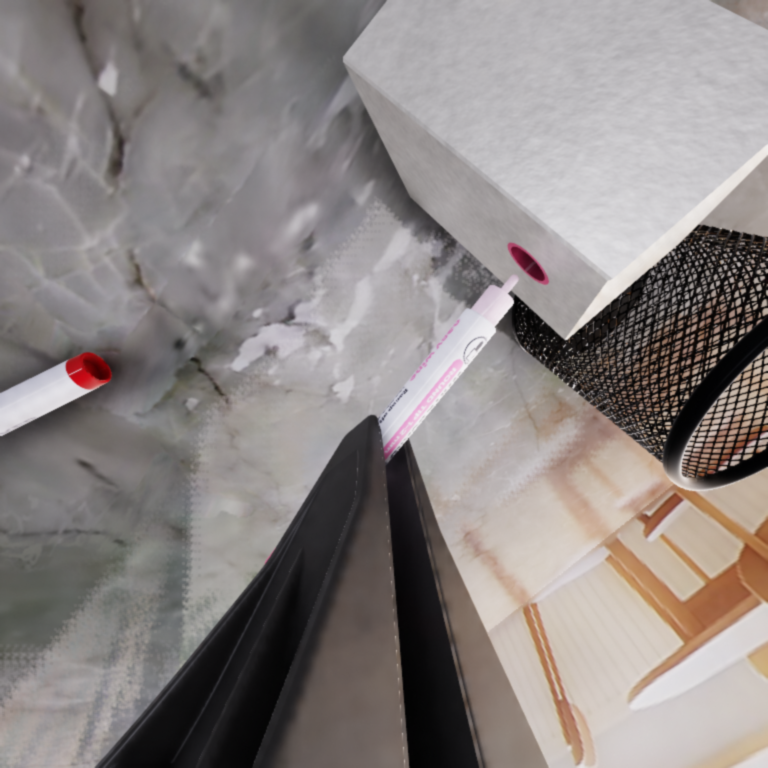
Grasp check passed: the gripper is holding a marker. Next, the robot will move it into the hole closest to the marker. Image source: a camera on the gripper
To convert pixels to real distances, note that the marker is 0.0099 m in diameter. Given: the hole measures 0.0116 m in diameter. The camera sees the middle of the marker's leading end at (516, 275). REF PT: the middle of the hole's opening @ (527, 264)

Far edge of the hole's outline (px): (522, 268)
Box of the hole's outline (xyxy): [511, 246, 544, 280]
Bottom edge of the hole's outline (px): (543, 280)
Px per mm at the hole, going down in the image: 4.0
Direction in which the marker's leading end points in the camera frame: [0.62, -0.78, -0.10]

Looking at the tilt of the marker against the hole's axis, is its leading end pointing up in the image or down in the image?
Up

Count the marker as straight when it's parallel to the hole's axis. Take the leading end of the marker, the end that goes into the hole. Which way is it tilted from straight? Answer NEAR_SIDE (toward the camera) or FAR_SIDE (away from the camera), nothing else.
FAR_SIDE

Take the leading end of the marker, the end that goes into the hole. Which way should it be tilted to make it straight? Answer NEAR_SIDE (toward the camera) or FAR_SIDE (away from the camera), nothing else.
NEAR_SIDE

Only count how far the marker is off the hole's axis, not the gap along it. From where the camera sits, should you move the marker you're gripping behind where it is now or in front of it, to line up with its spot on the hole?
In front

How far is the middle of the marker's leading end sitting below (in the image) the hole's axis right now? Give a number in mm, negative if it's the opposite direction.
0.3

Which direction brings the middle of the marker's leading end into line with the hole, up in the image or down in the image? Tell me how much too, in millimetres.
0.3 mm up
